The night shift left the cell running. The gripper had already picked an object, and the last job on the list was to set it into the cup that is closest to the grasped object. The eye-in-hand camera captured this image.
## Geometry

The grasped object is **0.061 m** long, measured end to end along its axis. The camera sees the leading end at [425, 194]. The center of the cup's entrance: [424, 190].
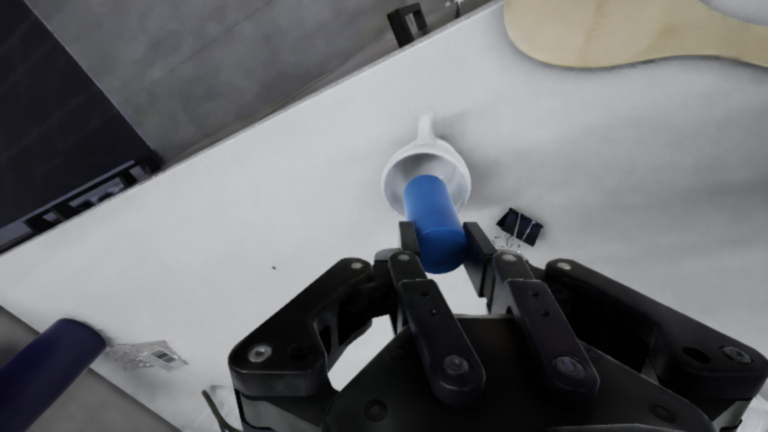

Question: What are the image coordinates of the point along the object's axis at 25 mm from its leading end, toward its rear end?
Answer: [430, 214]
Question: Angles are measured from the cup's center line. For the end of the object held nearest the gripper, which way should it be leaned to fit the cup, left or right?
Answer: left
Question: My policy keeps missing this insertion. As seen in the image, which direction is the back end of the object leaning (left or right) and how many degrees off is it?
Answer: Right, 11 degrees
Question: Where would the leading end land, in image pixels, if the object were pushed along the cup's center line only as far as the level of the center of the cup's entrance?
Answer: [427, 183]
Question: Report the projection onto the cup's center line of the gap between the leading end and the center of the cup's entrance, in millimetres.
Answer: 15
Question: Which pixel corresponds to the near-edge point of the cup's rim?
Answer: [430, 153]
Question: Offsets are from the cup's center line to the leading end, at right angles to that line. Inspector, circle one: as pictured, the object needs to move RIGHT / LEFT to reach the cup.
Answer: Left
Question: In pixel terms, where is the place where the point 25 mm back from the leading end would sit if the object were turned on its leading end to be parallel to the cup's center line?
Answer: [421, 216]
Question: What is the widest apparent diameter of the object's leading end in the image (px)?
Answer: 45
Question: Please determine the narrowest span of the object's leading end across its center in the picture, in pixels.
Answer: 39
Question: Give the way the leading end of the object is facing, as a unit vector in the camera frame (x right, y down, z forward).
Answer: [-0.01, -0.52, 0.85]
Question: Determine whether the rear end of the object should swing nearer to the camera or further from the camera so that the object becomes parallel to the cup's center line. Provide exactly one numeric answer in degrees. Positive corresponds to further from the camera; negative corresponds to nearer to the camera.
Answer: +4
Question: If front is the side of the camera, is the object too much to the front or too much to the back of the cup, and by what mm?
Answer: Too much to the front, 6 mm.
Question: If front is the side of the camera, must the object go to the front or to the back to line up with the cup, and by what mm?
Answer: To the back, 6 mm.
